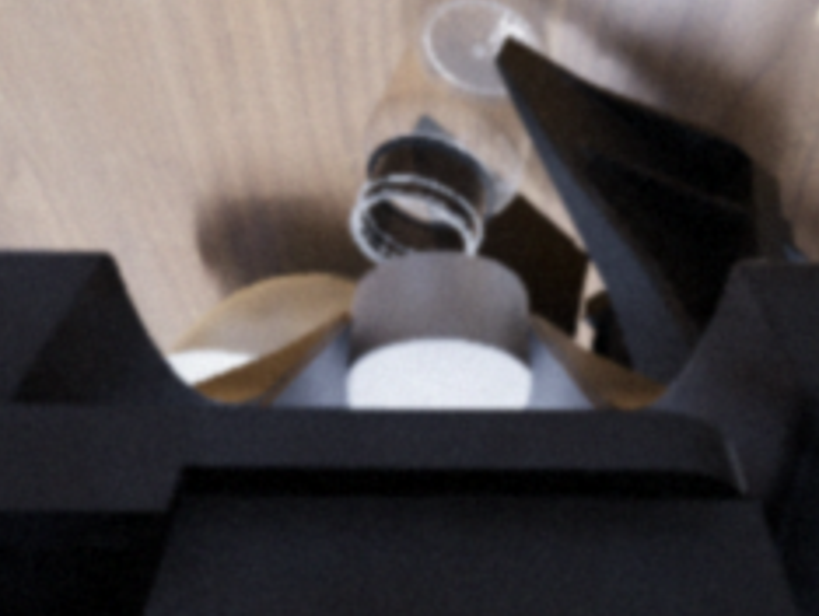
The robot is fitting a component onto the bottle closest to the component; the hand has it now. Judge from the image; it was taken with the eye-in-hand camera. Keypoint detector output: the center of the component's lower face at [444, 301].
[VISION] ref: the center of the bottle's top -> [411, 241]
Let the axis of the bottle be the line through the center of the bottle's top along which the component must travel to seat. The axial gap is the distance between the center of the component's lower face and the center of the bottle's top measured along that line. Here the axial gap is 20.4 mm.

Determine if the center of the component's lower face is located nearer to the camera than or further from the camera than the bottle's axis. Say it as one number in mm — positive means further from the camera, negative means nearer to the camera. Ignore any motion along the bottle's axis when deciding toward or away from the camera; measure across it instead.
-15.4
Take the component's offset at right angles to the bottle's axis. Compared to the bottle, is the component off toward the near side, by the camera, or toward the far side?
Toward the near side, 15.4 mm.
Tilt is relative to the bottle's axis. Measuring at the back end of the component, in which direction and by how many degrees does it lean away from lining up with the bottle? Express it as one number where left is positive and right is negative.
-15°
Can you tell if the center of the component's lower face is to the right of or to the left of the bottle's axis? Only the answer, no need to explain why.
Right
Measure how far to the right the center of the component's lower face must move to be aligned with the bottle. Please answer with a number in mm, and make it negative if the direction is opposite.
-11.5
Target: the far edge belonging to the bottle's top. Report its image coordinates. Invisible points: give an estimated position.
[400, 277]
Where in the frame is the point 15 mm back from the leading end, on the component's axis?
[443, 375]
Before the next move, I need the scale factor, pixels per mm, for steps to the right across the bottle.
4.0
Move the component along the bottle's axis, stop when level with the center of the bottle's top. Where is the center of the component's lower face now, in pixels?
[467, 221]
